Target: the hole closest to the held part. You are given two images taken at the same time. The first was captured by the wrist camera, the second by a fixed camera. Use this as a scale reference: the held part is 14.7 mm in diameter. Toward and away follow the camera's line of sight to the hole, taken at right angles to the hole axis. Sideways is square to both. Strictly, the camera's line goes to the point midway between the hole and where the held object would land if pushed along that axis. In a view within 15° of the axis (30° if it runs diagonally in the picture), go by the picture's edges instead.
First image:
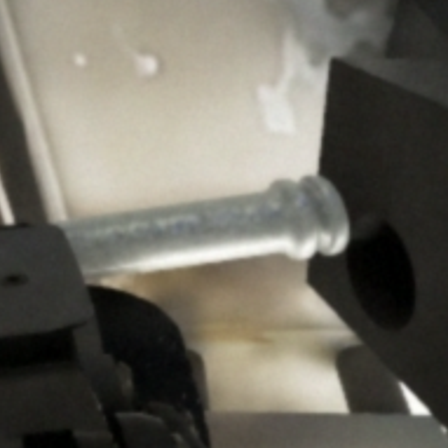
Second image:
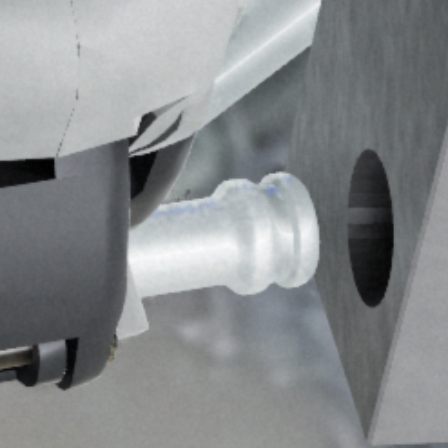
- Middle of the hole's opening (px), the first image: (378, 271)
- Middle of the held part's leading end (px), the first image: (329, 212)
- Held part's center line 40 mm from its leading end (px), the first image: (129, 242)
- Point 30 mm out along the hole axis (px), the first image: (224, 271)
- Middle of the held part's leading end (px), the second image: (298, 228)
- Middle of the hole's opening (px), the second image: (370, 228)
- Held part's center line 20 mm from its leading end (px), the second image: (152, 250)
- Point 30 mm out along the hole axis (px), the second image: (137, 234)
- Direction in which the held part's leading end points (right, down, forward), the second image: [0.92, -0.16, 0.36]
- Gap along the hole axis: 6.4 mm
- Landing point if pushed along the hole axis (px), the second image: (346, 226)
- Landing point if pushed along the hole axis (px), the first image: (360, 212)
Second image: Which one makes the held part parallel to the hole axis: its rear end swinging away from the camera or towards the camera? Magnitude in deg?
Away, 6 deg
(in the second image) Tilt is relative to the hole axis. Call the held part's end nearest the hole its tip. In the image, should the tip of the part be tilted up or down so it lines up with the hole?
down
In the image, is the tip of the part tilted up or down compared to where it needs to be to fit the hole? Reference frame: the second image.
up
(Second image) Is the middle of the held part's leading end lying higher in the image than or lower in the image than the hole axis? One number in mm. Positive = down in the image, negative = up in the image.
-0.3
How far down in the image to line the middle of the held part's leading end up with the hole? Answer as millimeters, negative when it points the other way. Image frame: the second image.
0.3
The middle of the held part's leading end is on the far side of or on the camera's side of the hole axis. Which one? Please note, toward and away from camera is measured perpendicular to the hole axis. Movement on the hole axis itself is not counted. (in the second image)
Far side
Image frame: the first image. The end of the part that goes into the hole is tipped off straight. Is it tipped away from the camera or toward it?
toward
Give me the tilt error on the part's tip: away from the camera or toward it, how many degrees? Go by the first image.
Toward the camera, 5°
